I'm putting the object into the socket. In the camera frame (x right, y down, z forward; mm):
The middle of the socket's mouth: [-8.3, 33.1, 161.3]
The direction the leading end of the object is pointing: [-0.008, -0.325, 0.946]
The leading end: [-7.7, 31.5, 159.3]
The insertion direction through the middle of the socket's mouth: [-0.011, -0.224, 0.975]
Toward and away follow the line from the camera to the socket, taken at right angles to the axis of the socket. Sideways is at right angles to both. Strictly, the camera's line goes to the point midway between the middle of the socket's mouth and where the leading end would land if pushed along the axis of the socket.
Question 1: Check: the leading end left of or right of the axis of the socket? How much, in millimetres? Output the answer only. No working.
0 mm

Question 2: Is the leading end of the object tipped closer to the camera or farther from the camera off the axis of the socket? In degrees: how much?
Closer, 6 degrees

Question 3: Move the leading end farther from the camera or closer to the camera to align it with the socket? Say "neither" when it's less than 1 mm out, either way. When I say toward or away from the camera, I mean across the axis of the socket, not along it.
Farther
